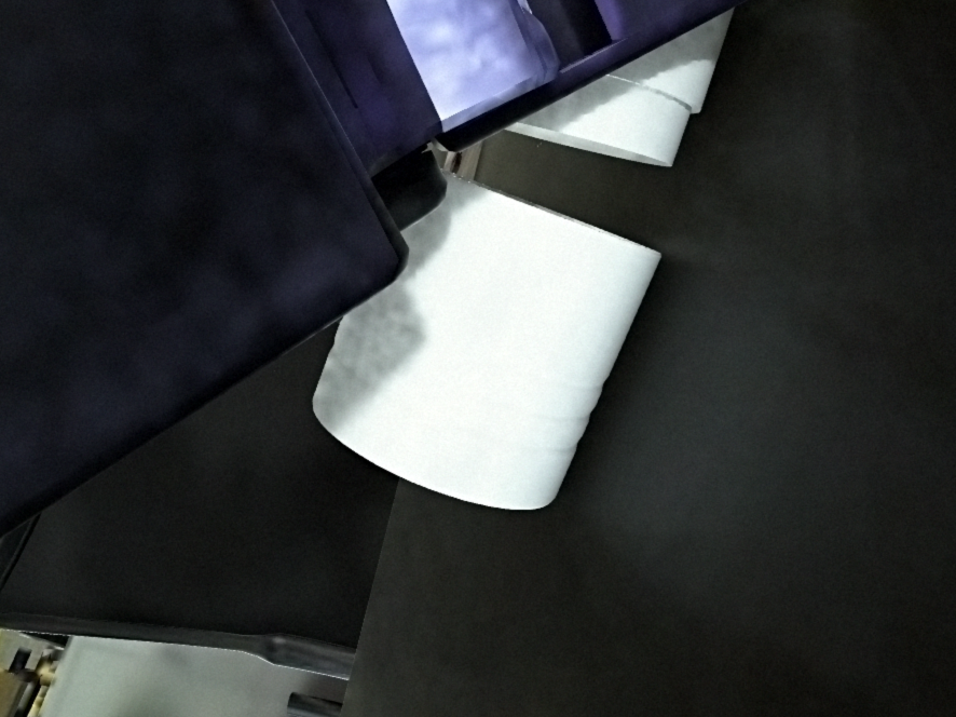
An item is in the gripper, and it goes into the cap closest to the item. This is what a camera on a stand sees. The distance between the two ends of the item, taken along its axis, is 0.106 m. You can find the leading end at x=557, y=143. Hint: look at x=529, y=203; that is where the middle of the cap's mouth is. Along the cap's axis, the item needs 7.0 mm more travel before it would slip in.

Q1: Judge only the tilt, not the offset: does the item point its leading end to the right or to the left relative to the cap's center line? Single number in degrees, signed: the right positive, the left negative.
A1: 6
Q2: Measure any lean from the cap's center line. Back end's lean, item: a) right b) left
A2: b
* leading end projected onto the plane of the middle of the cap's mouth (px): x=532, y=204
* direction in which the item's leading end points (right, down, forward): [-0.24, 0.95, 0.22]
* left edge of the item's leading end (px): x=447, y=115
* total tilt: 6 degrees
